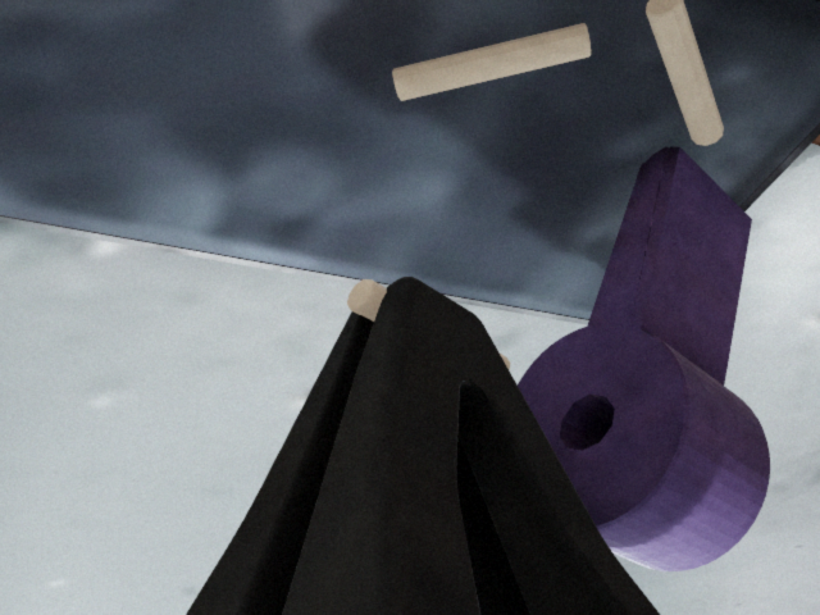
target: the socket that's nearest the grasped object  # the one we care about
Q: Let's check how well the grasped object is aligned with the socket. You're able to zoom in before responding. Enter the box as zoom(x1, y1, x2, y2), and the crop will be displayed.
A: zoom(220, 160, 660, 600)
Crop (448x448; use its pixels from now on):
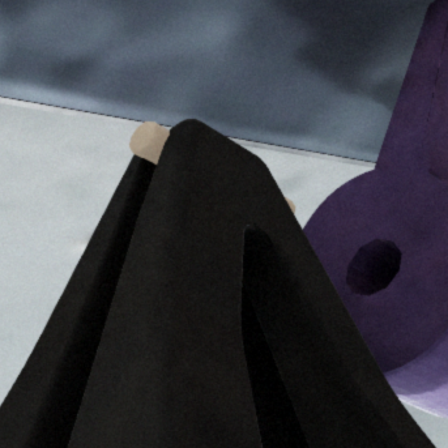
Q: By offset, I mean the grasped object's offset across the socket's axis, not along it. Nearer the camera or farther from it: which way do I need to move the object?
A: Nearer the camera.
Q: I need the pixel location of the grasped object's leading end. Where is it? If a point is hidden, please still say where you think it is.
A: (283, 214)
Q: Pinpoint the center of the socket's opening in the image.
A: (373, 266)
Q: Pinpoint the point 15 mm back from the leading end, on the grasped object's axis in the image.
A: (207, 172)
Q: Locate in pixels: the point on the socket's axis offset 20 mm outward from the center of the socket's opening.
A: (286, 217)
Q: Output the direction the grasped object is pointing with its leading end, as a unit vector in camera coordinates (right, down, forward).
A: [0.68, 0.39, 0.62]
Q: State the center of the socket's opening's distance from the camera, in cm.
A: 14.0 cm
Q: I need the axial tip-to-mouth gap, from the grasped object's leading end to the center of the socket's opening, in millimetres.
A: 16.8
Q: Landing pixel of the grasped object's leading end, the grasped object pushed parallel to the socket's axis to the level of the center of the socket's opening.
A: (354, 255)
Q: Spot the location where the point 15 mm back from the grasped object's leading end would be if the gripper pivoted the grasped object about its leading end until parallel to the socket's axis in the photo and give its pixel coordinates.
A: (208, 171)
